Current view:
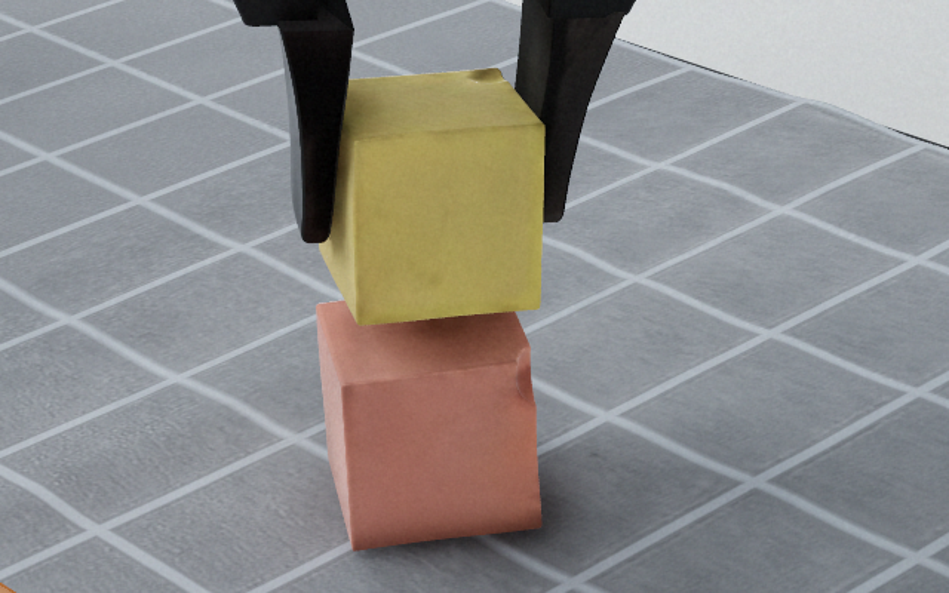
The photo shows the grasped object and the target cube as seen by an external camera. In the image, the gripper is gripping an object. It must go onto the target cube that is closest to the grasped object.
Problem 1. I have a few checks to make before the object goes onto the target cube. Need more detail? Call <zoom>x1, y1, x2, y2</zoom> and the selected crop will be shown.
<zoom>230, 40, 700, 510</zoom>
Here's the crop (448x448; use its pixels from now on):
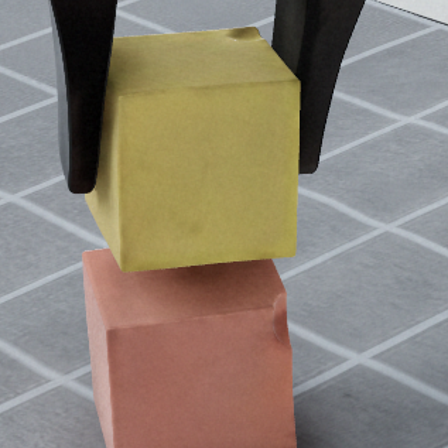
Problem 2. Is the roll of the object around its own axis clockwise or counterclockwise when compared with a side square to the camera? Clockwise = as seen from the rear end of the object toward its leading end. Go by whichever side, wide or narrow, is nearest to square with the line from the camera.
counterclockwise
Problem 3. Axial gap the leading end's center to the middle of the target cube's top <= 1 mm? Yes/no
no
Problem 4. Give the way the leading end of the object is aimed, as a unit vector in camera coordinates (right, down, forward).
[-0.03, 0.91, 0.40]
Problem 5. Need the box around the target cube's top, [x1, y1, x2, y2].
[80, 224, 295, 329]
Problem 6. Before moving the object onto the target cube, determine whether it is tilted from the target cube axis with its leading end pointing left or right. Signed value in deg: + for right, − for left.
-4.6
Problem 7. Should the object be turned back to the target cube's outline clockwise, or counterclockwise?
clockwise
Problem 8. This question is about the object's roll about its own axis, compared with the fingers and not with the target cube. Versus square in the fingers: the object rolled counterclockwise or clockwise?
counterclockwise
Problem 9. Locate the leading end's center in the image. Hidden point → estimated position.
x=188, y=229
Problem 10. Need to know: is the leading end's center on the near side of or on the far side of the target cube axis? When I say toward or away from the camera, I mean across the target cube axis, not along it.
far side
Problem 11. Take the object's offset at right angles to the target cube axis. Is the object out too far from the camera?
Yes
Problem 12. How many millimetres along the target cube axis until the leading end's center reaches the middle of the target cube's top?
8.0 mm
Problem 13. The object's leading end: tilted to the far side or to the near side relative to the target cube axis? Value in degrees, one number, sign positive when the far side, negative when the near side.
-2.3
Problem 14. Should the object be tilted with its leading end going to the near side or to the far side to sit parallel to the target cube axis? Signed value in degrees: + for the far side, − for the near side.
2.3
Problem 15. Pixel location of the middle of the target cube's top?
x=184, y=275
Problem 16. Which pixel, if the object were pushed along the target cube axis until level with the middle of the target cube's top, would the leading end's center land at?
x=191, y=266
